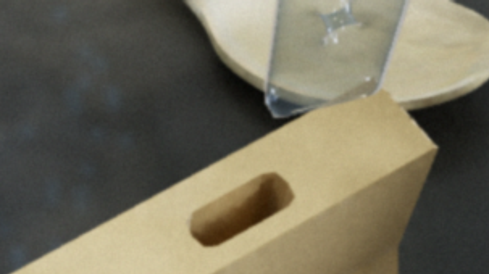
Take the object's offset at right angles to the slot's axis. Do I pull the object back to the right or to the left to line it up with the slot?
left
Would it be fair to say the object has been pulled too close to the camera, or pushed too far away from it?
pushed
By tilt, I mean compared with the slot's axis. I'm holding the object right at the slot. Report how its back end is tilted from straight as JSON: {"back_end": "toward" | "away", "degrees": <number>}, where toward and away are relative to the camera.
{"back_end": "toward", "degrees": 8}
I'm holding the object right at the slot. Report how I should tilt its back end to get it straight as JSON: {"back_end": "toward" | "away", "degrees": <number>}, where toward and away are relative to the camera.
{"back_end": "away", "degrees": 8}
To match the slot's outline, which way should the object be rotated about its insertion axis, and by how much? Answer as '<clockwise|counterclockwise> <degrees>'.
counterclockwise 18
